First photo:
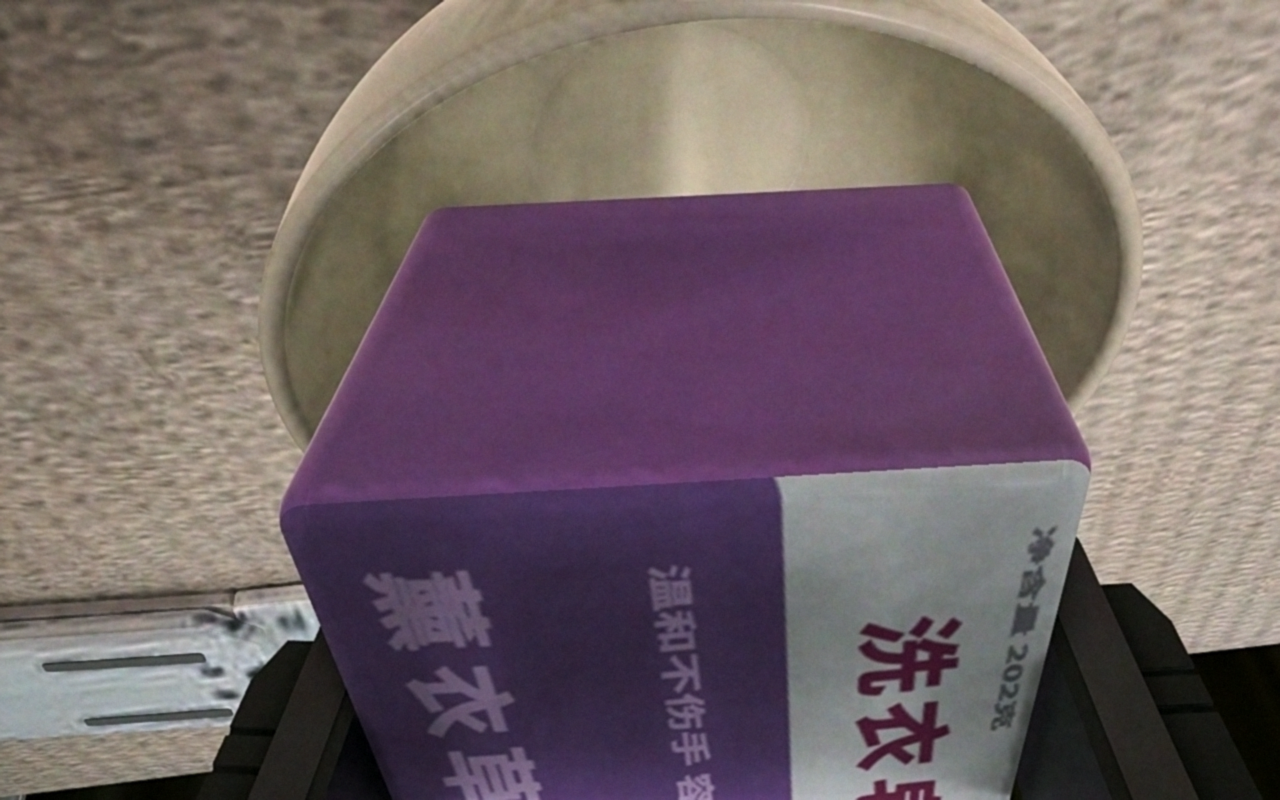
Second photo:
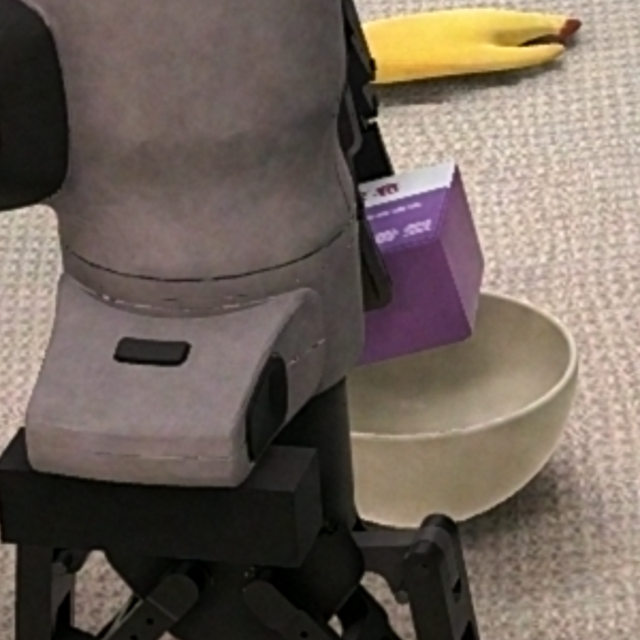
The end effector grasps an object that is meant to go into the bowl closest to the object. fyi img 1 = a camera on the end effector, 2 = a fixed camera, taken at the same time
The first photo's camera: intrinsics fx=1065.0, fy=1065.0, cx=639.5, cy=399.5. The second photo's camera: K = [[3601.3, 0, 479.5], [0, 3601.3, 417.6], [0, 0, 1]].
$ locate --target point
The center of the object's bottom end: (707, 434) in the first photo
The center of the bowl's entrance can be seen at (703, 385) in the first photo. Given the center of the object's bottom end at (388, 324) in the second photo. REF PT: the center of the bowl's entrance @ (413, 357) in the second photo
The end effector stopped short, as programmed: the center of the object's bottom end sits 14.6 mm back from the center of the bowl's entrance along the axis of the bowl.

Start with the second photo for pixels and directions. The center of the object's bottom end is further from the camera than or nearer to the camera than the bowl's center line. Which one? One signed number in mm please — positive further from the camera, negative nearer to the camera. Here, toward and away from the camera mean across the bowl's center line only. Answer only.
-0.2
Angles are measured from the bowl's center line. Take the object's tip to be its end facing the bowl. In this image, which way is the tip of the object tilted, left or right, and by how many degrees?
Right, 14 degrees
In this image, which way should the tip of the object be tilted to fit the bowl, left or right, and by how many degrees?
Left, 14 degrees
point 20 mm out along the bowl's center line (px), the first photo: (720, 503)
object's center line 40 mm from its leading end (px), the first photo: (745, 692)
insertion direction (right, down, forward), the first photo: [-0.07, -0.78, 0.62]
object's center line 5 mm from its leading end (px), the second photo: (384, 312)
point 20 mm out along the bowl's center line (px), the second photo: (410, 309)
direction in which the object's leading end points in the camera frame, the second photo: [0.29, 0.84, 0.46]
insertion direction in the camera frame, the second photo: [0.05, 0.88, 0.48]
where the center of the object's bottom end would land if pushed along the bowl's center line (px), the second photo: (391, 359)
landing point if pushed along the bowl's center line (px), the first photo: (695, 348)
